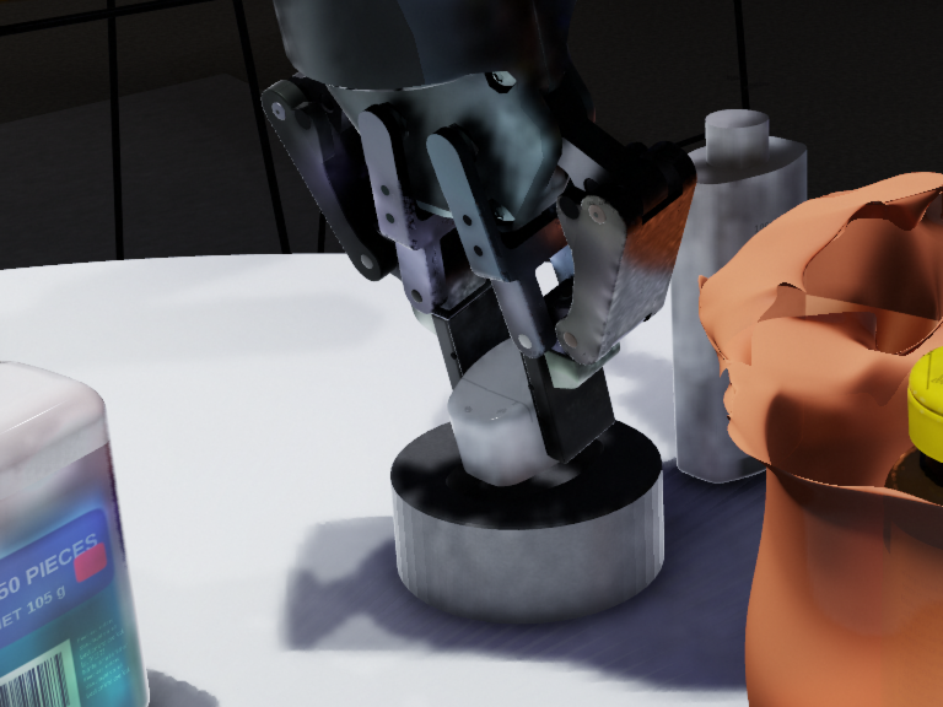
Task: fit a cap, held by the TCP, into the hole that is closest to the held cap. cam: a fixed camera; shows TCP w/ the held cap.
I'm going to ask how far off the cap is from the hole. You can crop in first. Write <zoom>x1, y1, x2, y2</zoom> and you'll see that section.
<zoom>420, 270, 770, 620</zoom>
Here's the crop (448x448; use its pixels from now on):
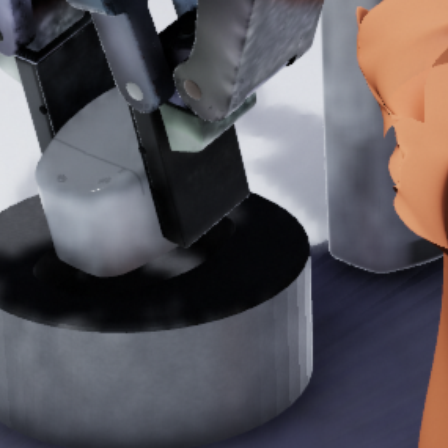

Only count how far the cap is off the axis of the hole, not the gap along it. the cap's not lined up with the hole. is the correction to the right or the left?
to the left

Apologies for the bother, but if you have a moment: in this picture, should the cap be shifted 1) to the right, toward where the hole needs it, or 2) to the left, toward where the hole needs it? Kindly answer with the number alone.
2

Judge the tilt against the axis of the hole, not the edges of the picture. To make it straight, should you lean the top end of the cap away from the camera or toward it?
away

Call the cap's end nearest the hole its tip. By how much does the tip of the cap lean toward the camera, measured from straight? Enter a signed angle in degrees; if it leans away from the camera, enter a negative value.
-13°
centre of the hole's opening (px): [135, 248]
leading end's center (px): [149, 207]
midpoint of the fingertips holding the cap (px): [149, 193]
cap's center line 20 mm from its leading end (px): [130, 136]
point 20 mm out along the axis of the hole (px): [131, 165]
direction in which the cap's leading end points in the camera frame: [0.21, 0.78, 0.58]
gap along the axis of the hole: 9.3 mm
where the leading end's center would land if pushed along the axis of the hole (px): [151, 246]
